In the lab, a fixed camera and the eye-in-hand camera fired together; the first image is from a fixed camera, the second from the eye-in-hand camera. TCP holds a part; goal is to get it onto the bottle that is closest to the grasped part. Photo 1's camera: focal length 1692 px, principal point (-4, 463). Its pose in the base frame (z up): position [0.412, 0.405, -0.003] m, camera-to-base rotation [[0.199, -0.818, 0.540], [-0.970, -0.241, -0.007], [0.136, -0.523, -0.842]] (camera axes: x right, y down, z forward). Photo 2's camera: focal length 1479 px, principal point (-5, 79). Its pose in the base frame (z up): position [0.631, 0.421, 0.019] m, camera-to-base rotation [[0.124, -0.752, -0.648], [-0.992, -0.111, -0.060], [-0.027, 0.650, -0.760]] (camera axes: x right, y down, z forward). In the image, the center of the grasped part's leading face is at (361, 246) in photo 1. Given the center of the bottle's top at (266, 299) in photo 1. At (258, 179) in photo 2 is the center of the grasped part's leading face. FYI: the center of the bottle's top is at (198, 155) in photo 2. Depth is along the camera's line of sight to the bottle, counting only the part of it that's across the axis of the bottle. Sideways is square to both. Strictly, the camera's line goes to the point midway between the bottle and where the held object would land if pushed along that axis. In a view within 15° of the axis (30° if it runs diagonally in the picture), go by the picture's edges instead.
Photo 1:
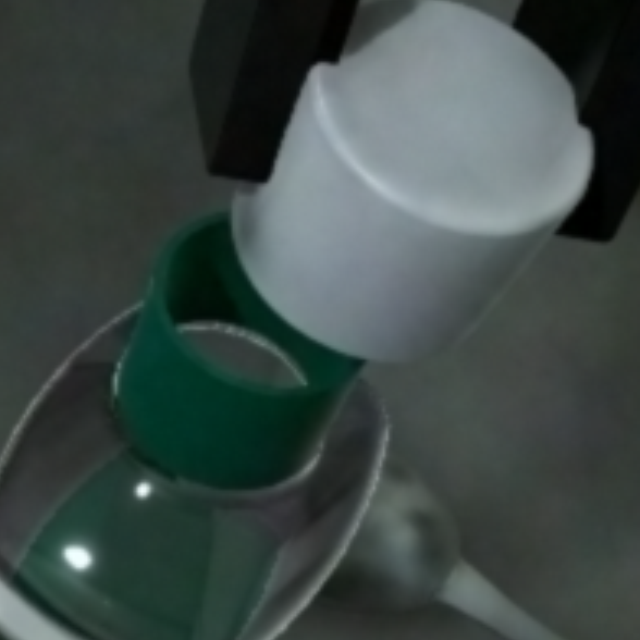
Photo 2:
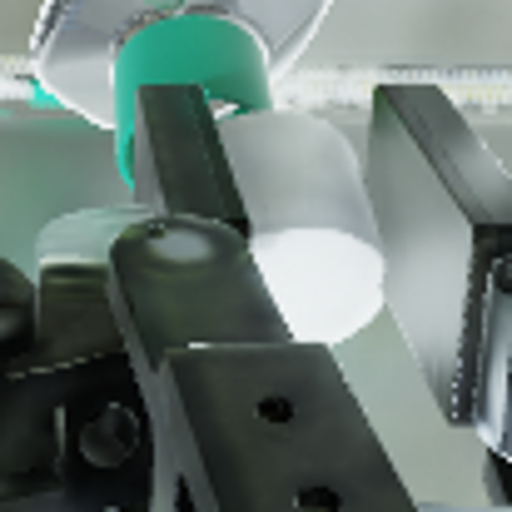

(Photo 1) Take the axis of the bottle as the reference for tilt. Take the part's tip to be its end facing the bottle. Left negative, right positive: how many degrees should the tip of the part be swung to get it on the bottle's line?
5°
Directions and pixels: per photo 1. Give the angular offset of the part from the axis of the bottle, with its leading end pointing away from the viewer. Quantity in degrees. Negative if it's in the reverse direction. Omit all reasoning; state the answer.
0
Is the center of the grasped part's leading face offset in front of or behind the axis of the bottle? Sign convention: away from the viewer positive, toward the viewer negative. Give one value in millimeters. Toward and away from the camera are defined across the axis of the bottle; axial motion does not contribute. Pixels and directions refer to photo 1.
4
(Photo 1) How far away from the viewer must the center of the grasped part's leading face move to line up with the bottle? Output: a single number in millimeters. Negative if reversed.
-4
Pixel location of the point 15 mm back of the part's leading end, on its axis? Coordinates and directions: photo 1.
(439, 132)
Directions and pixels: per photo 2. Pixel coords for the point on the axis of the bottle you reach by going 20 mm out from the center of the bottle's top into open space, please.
(211, 275)
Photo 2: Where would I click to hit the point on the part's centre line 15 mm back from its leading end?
(283, 276)
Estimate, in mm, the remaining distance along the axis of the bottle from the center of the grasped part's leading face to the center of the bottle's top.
6 mm
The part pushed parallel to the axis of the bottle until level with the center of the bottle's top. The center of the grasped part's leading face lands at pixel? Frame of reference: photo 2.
(252, 143)
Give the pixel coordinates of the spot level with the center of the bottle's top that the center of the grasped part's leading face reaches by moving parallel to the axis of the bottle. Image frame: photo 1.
(338, 291)
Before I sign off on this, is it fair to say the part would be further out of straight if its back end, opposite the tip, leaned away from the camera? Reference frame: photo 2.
Yes
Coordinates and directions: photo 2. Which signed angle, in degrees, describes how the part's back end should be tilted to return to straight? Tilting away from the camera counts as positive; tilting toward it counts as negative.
-3°
